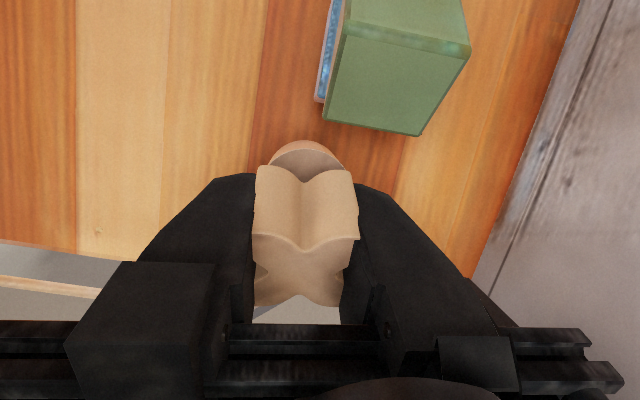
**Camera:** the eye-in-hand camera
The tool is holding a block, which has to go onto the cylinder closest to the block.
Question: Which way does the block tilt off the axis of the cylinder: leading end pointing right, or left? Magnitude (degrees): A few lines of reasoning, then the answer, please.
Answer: Leading end at x=302, y=203
20 mm back along its center line: x=302, y=257
If it were straight, that would be at x=302, y=228
The difference has a component of 1.2 px left
At about 4.44 px/mm, that's 1.2 / 4.44 = 0.3 mm
Its tail end leans asin(0.3 / 20) = 1° that way, so its leading end points right
=> Right, 1°
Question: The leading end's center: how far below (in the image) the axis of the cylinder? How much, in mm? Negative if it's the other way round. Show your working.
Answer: Leading end at x=302, y=203, cylinder at x=305, y=196
Gap along the axis ≈ 5.8 mm
Pushed straight on, it lands at x=301, y=198
Its miss has a component of 1.7 px toward the bottom of the picture
Scale that way ≈ 3.24 px/mm
Offset = 1.7 / 3.24 = 0.5 mm
=> 0.5
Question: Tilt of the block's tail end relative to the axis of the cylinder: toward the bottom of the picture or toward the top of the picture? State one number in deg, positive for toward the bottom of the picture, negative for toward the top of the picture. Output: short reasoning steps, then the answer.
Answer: Leading end at x=302, y=203
20 mm back along its center line: x=302, y=257
If it were straight, that would be at x=302, y=228
The difference has a component of 31.5 px toward the bottom of the picture
At about 4.12 px/mm, that's 31.5 / 4.12 = 7.6 mm
Its tail end leans asin(7.6 / 20) = 22° that way, so its leading end points toward the top of the picture
=> 22
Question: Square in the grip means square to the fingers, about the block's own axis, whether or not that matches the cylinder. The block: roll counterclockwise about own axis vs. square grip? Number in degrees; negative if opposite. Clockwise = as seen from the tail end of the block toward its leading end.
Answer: 0
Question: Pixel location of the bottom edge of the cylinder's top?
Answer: x=306, y=242
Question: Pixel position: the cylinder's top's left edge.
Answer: x=256, y=197
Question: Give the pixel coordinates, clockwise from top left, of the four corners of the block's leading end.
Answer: x=257, y=163, x=352, y=169, x=339, y=237, x=258, y=233
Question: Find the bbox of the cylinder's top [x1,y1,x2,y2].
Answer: [256, 148, 353, 241]
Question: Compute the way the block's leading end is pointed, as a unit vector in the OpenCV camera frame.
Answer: [-0.05, -0.61, 0.79]
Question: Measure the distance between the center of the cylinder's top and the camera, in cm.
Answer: 9.5 cm
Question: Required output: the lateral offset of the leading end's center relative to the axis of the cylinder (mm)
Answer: 1.2 mm
